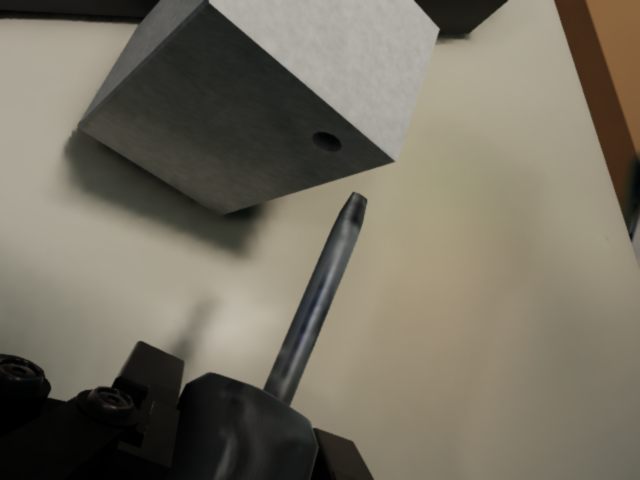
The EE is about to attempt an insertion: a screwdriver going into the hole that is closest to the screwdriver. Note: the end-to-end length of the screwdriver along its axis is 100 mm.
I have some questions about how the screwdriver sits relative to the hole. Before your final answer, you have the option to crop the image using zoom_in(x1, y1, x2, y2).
zoom_in(270, 90, 530, 350)
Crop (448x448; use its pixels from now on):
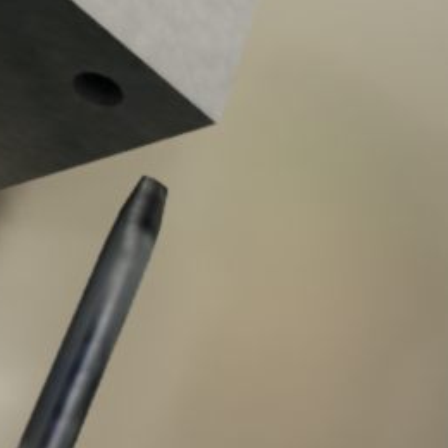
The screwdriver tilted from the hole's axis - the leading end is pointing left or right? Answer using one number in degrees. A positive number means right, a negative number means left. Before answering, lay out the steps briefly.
Leading end at [155, 183]
20 mm back along its center line: [86, 345]
If it were straight, that would be at [98, 349]
The difference has a component of 13.3 px left
At about 9.91 px/mm, that's 13.3 / 9.91 = 1.3 mm
Its rear end leans asin(1.3 / 20) = 4° that way, so its leading end points right
Final answer: +4
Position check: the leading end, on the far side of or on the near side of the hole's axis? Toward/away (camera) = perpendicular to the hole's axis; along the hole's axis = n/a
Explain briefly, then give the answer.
Leading end at [155, 183], hole at [98, 89]
Gap along the axis ≈ 11.2 mm
Pushed straight in, it lands at [183, 100]
Its miss has a component of 19.0 px to the near side
Scale that way ≈ 4.75 px/mm
Offset = 19.0 / 4.75 = 4.0 mm
Final answer: near side
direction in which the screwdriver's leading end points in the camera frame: [0.38, -0.85, 0.38]
